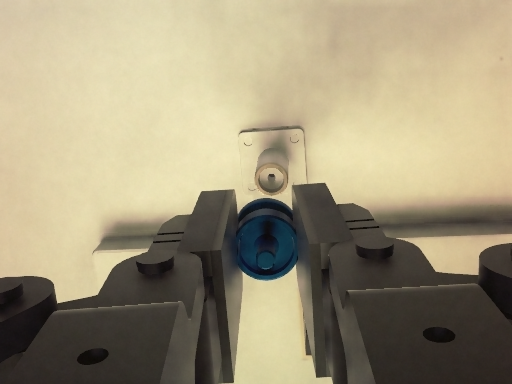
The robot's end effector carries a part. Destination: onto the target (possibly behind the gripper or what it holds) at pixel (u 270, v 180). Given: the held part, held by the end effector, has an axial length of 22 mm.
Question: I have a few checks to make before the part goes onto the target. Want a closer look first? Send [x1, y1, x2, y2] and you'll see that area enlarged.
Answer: [170, 130, 370, 330]
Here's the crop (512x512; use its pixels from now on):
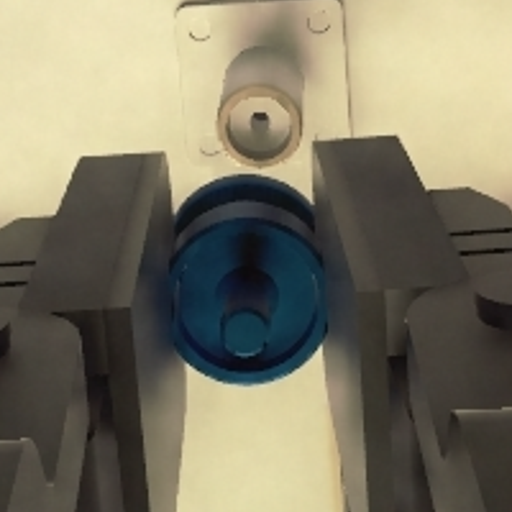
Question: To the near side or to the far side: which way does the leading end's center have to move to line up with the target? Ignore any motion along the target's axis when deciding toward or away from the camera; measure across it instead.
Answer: Near side
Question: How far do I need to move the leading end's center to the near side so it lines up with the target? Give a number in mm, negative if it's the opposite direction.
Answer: 6.9
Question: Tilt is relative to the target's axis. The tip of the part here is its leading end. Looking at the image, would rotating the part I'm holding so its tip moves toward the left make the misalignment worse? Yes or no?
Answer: Yes
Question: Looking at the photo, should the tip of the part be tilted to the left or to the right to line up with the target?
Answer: To the right.
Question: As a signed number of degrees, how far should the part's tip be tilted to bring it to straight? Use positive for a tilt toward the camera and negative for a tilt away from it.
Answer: +7°
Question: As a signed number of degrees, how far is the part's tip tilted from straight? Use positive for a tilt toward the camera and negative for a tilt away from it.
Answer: -7°
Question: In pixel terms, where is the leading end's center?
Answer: (247, 250)
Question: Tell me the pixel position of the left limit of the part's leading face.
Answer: (166, 237)
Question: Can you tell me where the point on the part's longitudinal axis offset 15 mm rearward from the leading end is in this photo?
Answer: (247, 302)
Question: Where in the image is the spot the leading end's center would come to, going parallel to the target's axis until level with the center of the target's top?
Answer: (255, 199)
